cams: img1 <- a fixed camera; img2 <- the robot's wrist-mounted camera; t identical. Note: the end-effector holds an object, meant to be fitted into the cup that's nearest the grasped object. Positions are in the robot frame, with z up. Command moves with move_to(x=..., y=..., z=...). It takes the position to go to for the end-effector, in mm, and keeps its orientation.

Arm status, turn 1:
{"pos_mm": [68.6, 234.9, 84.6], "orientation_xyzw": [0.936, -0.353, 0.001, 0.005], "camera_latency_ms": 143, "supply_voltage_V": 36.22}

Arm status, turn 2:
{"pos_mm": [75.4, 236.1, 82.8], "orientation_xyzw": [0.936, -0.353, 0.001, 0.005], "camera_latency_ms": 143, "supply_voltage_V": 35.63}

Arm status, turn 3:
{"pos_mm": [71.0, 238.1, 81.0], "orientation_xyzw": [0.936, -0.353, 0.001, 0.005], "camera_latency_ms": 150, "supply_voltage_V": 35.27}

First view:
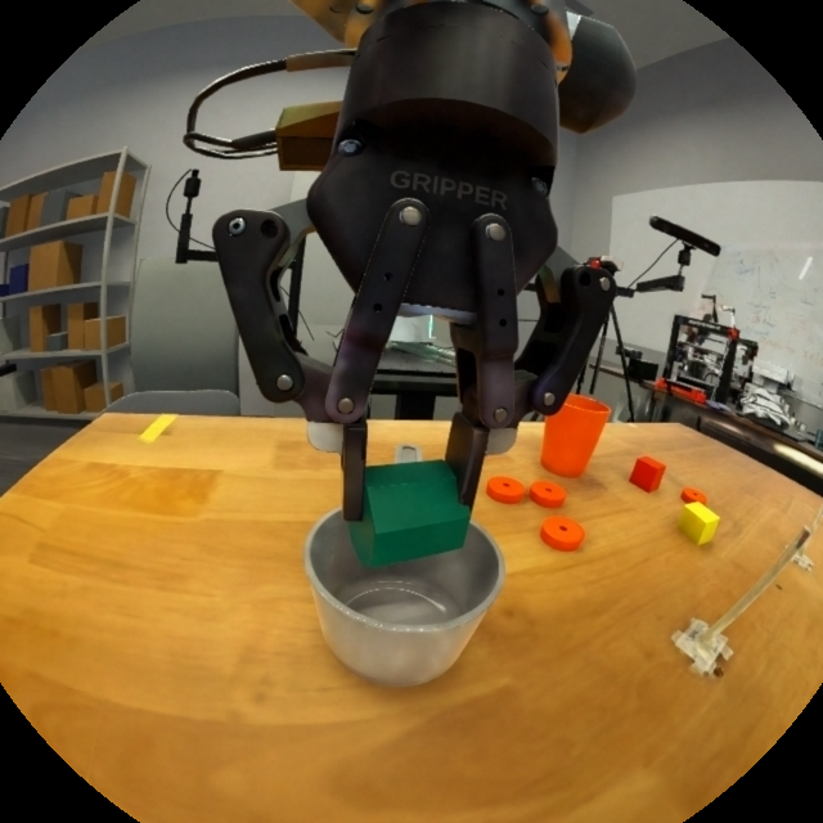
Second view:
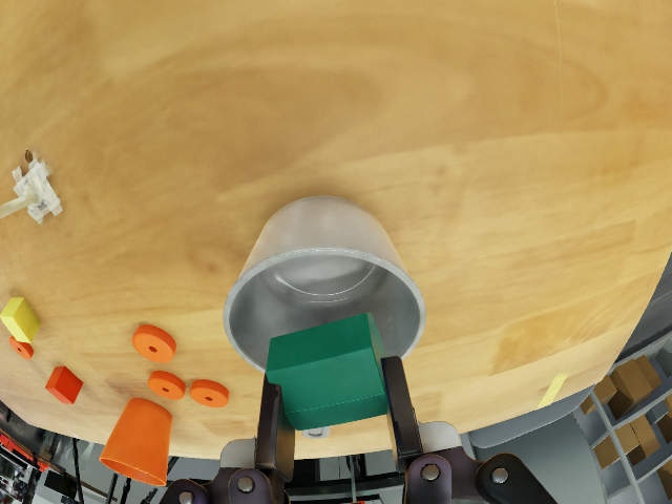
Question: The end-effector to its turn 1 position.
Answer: move_to(x=68.6, y=234.9, z=84.6)
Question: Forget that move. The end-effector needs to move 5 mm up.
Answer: move_to(x=71.0, y=238.1, z=86.0)
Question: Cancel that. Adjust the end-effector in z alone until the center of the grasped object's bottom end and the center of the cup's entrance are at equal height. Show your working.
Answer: Now at [71.0, 238.1, 81.0]
Move by [0.0, 0.0, -1.2]
x: 71.0 + 0.0 = 71.0
y: 238.1 + 0.0 = 238.1
z: 81.0 - 1.2 = 79.8
Answer: move_to(x=71.0, y=238.1, z=79.8)
